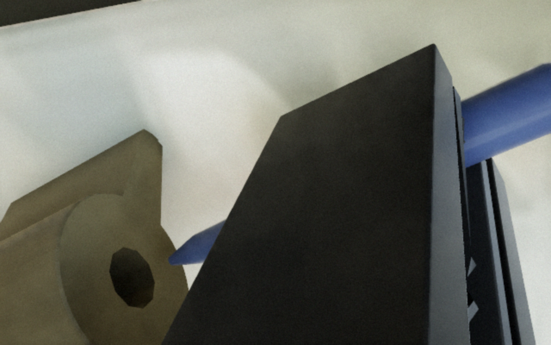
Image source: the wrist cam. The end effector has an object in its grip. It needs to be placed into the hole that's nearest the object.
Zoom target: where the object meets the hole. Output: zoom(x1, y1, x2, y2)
zoom(40, 165, 220, 345)
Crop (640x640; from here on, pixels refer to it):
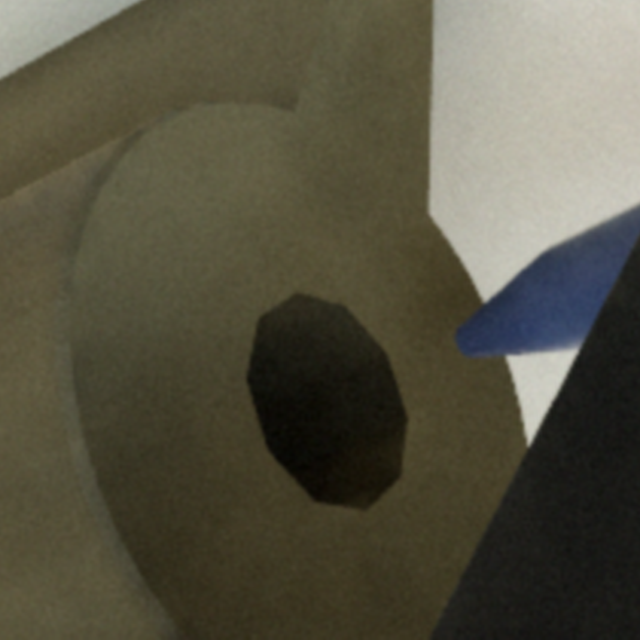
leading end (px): [467, 341]
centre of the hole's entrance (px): [331, 399]
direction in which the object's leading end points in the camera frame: [-0.83, 0.39, 0.40]
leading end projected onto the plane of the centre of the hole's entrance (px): [393, 373]
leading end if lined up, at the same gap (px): [408, 366]
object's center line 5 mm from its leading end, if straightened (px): [537, 310]
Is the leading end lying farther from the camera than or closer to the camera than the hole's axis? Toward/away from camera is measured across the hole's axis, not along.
farther
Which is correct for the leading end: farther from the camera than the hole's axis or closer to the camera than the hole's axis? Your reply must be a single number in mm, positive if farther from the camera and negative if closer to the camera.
6.0
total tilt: 4°
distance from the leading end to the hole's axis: 6.0 mm
